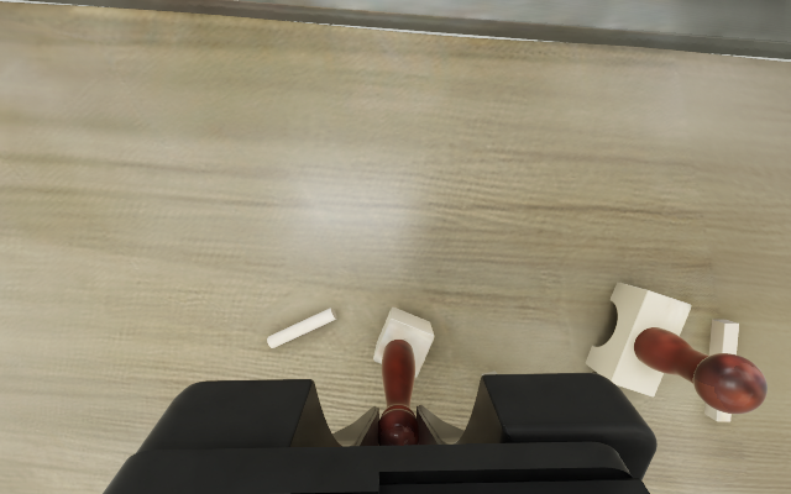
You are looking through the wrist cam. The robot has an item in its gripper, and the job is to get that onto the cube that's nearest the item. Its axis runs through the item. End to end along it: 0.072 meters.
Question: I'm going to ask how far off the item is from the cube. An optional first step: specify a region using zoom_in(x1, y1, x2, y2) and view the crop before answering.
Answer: zoom_in(300, 280, 470, 450)
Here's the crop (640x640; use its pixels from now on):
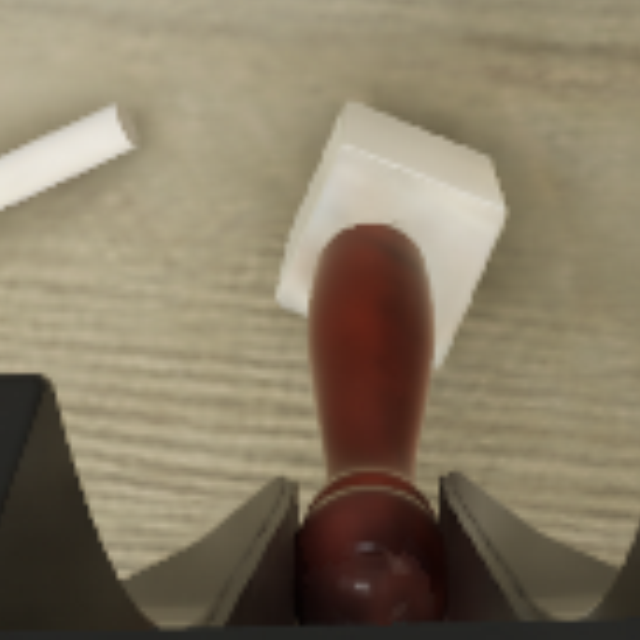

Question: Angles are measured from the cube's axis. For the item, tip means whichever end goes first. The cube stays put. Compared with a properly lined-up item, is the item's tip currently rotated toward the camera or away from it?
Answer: The tip is rotated 9° toward the camera.

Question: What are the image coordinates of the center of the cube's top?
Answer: (391, 259)

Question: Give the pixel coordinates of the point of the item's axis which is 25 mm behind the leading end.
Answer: (371, 366)

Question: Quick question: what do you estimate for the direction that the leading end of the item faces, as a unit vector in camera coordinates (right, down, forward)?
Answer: [0.00, -0.23, 0.97]

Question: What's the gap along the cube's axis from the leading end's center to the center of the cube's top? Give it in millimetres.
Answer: 3.2 mm

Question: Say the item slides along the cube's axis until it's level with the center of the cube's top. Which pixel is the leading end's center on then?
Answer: (370, 263)

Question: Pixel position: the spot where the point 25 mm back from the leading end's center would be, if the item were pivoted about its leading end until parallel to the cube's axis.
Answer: (371, 341)

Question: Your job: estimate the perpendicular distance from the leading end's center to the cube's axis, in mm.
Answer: 3.4
